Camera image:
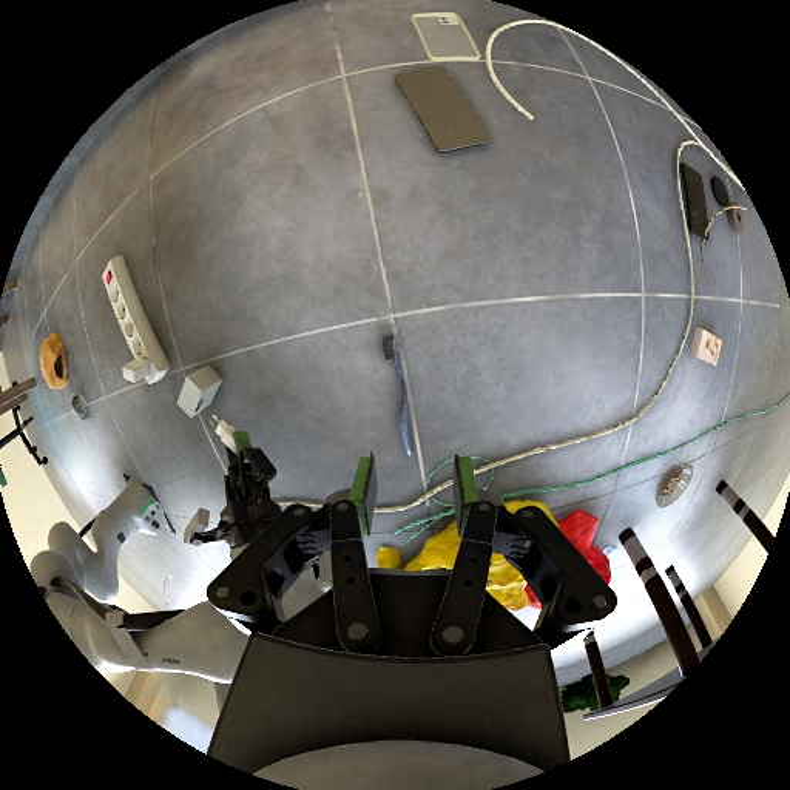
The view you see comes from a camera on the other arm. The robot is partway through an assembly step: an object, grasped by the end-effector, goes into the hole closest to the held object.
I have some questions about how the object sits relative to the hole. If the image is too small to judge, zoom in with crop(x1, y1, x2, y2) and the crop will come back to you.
crop(130, 340, 290, 500)
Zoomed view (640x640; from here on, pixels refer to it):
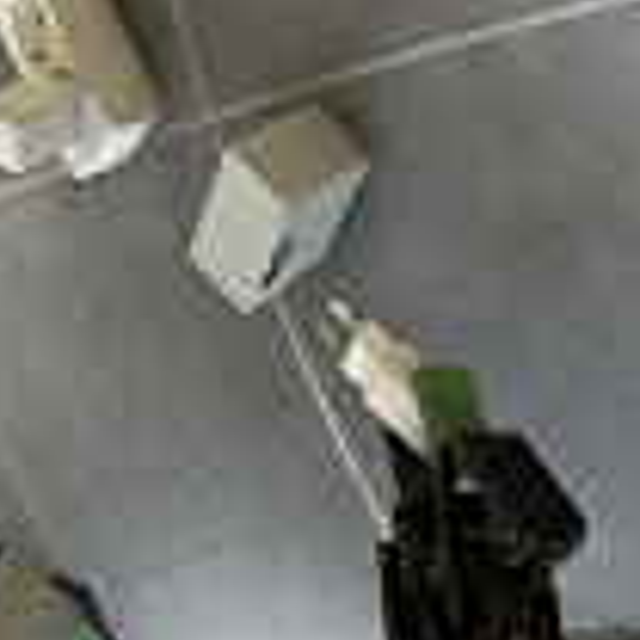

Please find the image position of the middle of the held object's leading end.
(327, 315)

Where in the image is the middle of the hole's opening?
(276, 264)

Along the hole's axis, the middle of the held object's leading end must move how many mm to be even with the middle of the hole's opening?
Hard to tell from this far: about 15 to 67 mm. A closer look would settle it.

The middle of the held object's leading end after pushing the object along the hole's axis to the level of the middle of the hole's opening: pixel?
(273, 262)

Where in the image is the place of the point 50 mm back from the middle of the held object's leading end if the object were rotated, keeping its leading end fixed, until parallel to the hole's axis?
(413, 396)

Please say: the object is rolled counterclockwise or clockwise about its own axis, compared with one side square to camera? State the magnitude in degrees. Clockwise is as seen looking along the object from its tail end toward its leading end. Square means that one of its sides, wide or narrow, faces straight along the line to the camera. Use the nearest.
Unclear from this view: probably between 45.0° clockwise and 6.0° clockwise. I'd look again from closer, or from another side.

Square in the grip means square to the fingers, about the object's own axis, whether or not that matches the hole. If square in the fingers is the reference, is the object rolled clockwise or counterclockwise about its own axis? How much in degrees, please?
Can't tell exactly from this view: probably between 5.0° clockwise and 34.0° counterclockwise. I'd look again from closer, or from another side.
